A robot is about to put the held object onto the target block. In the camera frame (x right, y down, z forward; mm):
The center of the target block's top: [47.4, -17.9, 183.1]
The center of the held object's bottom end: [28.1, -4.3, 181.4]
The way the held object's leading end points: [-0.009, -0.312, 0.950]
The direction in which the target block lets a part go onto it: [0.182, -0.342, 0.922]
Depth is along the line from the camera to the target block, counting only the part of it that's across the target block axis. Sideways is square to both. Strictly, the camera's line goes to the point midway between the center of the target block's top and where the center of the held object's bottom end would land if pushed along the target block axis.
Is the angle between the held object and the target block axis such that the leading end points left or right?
Left
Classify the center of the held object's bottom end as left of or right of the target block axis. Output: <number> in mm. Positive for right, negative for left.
-19.0
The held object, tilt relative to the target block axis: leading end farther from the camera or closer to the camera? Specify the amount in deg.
Farther, 1°
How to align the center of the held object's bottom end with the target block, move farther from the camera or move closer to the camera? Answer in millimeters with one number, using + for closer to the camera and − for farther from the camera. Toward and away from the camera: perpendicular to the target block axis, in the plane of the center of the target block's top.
10.3
